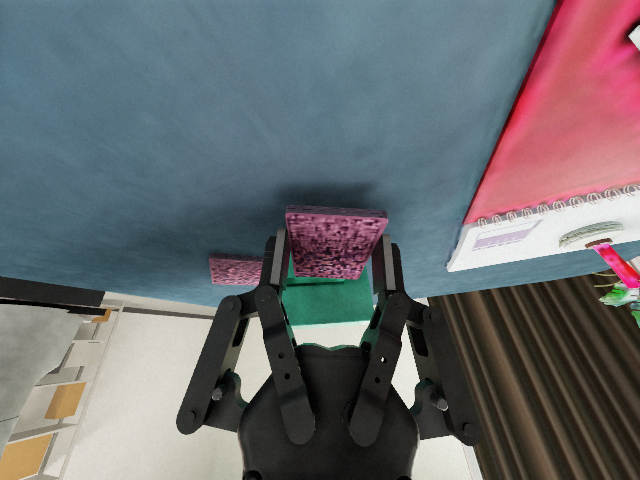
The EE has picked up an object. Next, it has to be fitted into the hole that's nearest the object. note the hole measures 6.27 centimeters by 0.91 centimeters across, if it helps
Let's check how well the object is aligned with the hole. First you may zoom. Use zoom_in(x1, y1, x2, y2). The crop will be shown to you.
zoom_in(250, 170, 410, 330)
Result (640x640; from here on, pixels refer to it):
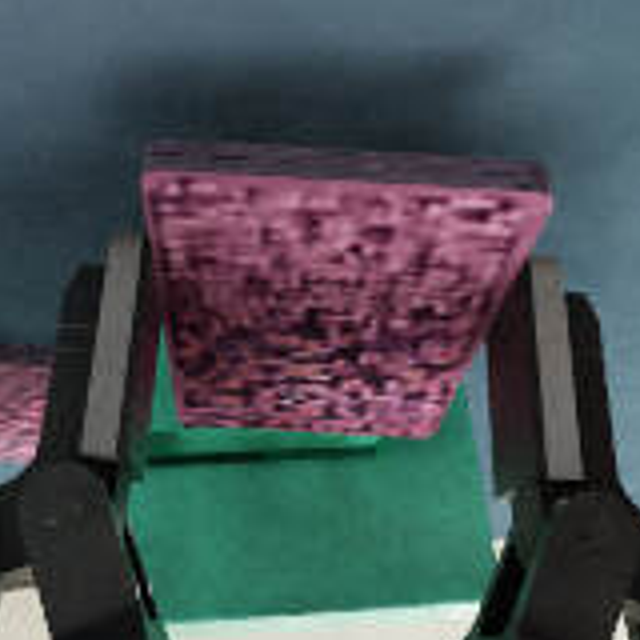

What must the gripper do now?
Swing the object's back end 4° right and 4° to the near side, pivoting on its leading end. Roll it 7° counterclockwise, as seen from its back end. Move the object 6.8 mm left and 4.3 mm to the near side. Then push it straight in.
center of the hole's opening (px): [268, 443]
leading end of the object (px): [305, 420]
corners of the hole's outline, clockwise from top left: [139, 431], [390, 420], [395, 455], [139, 468]
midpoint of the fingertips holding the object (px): [330, 275]
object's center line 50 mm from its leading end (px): [324, 310]
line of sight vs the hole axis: 17°
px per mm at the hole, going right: 4.1

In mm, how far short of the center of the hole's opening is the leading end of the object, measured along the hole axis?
Hard to tell from this far: about 0 to 21 mm. A closer look would help.
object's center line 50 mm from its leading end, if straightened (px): [337, 332]
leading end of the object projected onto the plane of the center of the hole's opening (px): [299, 436]
